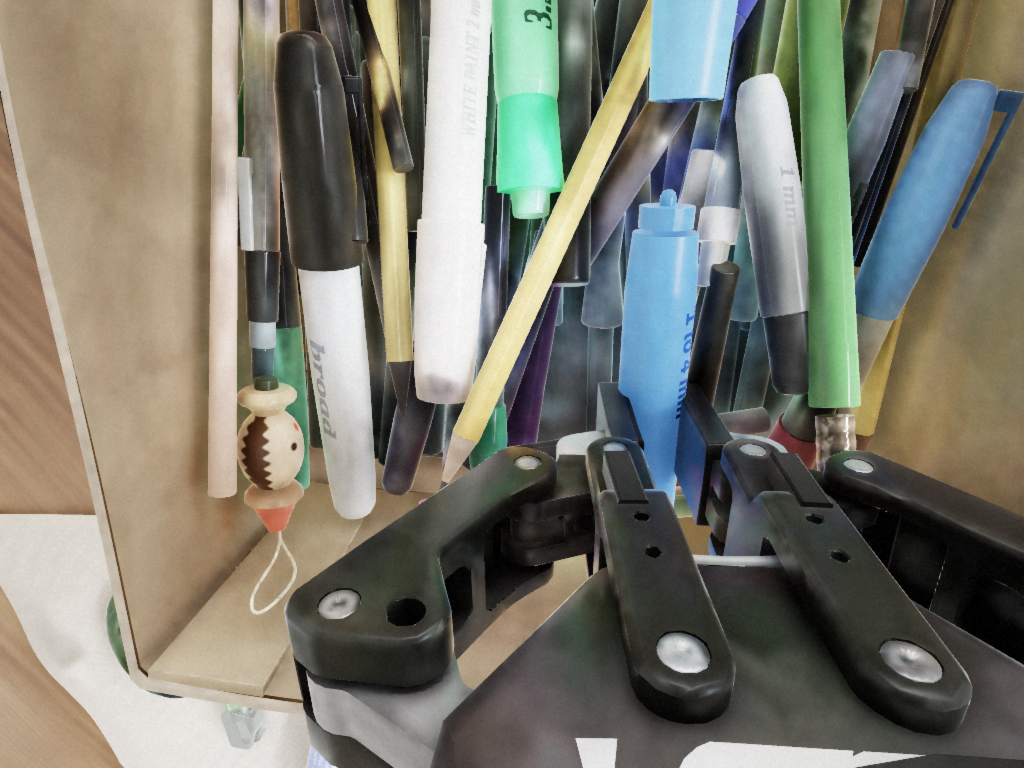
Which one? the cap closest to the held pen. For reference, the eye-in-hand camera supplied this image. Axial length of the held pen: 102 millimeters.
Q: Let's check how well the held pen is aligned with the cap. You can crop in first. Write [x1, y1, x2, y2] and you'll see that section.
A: [460, 80, 880, 500]
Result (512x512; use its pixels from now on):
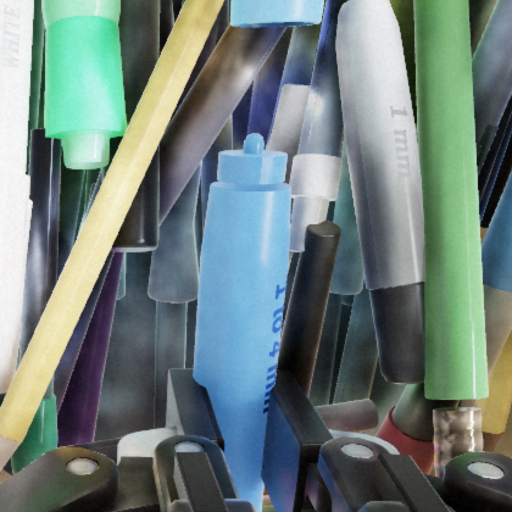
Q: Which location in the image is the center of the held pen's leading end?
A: (254, 132)
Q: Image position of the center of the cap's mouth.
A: (275, 24)
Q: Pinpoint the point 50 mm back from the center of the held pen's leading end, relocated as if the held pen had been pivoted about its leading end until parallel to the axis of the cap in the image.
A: (235, 375)
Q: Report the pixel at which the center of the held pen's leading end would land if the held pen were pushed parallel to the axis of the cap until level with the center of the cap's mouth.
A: (263, 24)
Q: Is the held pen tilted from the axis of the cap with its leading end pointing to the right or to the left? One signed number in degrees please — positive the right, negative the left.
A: 0.3
